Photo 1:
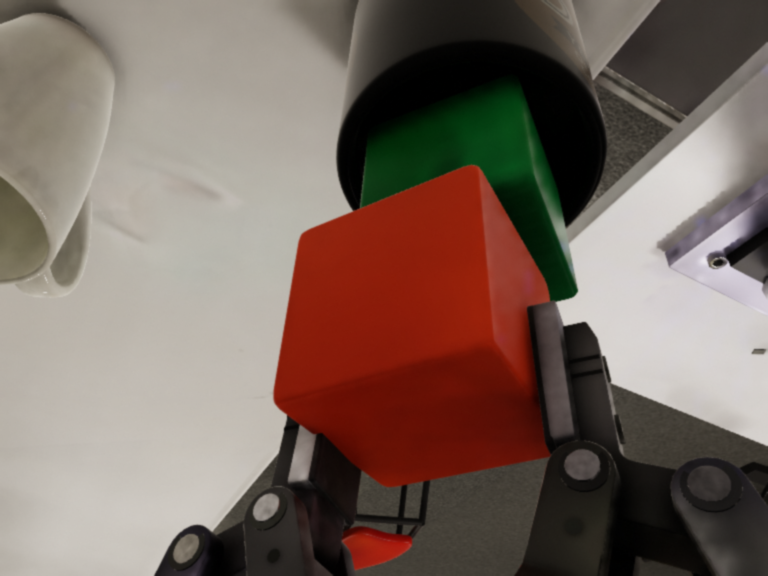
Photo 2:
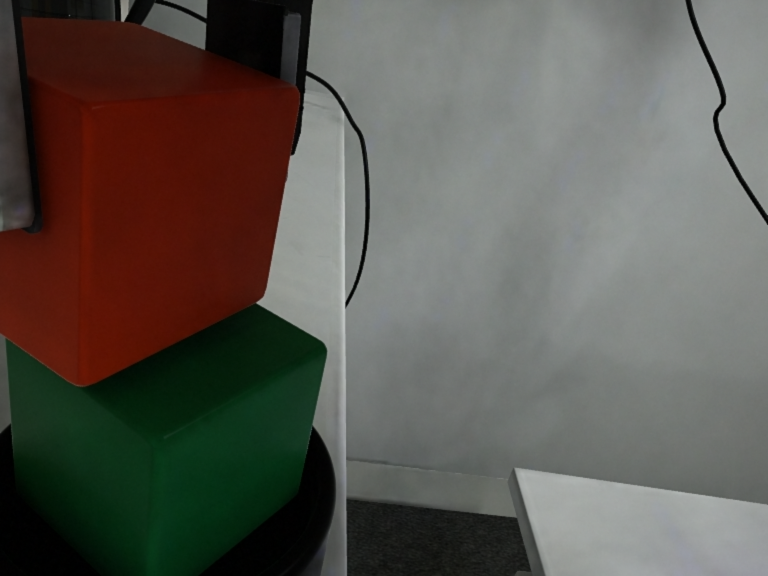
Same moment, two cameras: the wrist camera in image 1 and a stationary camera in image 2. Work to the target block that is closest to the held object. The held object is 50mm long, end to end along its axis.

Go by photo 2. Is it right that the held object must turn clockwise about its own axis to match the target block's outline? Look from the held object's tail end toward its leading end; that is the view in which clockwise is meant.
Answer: Yes
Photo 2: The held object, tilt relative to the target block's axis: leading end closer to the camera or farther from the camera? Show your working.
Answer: If it were straight, the held object would be seen about 60° from end-on
It's seen about 59° from end-on
Its tail end leans 60 - 59 = 1° closer to the camera, so its leading end points farther from the camera
Answer: Farther
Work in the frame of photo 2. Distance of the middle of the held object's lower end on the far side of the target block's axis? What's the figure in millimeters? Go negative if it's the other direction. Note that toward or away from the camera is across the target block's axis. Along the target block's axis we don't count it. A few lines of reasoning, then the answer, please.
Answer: Photo 2: leading end at [106, 289], target block at [177, 332]
Photo 1: leading end at [427, 258], target block at [472, 267]
Let g be the gap along the axis, d the offset away from photo 2's camera, and s the offset to the right in photo 2
s ≈ -15.0 mm
In photo 2 it looks 8.8 mm out along the axis: 0.84 g + 0.55 d + 0.03 s = 8.8
In photo 1 it looks -3.0 mm out along the axis: 0.72 g - 0.65 d + 0.24 s = -3.0
Solving: g = 6.7 mm, d = 6.5 mm
Answer: 6.5
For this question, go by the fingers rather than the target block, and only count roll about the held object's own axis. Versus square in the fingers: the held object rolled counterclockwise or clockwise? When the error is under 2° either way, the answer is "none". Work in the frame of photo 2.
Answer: Counterclockwise
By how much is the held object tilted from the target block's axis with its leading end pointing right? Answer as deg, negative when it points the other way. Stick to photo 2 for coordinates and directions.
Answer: -1
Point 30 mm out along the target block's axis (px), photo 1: [477, 353]
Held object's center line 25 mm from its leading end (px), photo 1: [427, 334]
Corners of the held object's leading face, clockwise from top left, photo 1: [298, 231], [476, 159], [548, 283], [391, 331]
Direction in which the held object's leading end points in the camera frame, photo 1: [0.04, -0.77, 0.64]
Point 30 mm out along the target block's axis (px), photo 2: [186, 207]
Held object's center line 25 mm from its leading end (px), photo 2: [109, 181]
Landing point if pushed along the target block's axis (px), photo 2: [105, 315]
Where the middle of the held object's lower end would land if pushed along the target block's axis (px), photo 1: [427, 240]
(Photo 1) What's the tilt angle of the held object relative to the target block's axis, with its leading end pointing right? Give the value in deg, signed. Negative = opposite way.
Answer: -1
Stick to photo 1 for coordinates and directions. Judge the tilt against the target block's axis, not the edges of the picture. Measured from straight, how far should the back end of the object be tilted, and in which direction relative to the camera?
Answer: 2°, toward the camera
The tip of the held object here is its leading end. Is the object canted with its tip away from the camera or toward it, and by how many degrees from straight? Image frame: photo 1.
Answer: Tip toward the camera, 2°
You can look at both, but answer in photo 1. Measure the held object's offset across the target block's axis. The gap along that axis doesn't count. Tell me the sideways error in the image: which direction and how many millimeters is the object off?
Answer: Left, 12.2 mm
